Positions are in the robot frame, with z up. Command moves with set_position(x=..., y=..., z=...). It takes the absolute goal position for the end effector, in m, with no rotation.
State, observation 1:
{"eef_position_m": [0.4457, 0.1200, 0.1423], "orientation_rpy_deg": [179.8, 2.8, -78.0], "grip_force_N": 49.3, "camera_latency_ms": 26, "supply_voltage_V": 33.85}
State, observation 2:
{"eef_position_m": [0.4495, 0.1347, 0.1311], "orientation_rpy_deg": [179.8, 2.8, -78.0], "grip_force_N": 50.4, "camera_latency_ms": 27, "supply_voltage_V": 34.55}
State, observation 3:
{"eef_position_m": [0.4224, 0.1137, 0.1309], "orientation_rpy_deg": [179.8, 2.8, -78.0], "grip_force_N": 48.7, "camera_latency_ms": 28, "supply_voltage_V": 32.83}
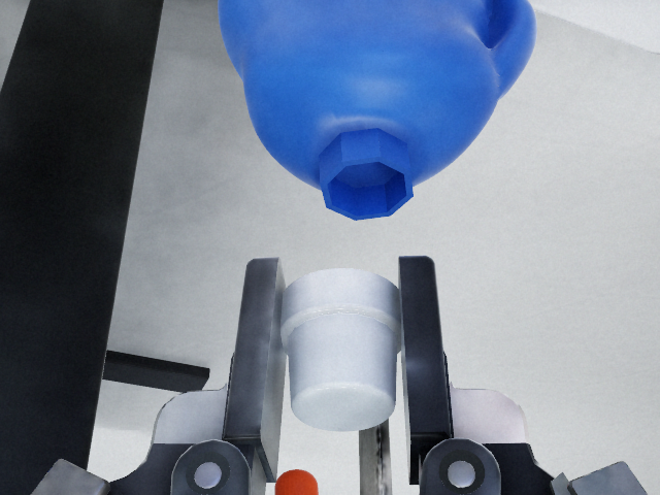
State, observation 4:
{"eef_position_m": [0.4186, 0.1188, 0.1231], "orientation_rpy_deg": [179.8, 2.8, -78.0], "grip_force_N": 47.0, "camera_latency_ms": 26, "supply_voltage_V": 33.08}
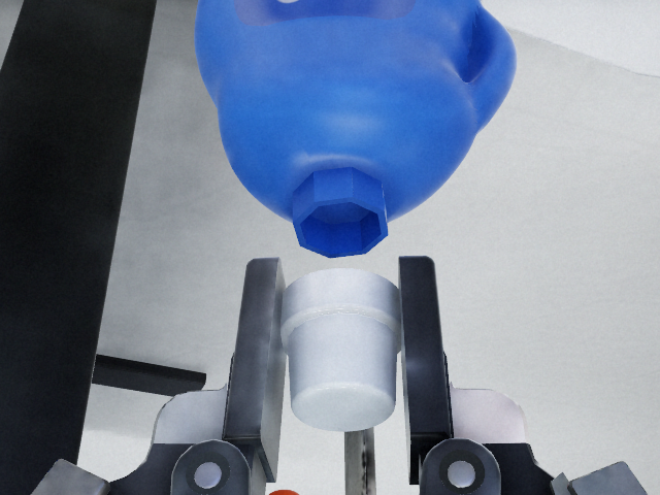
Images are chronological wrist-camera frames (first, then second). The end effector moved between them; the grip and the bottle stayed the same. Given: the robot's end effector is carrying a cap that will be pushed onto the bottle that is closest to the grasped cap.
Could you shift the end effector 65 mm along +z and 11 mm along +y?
set_position(x=0.4186, y=0.1298, z=0.1881)
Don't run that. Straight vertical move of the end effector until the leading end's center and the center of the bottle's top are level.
set_position(x=0.4186, y=0.1188, z=0.1108)
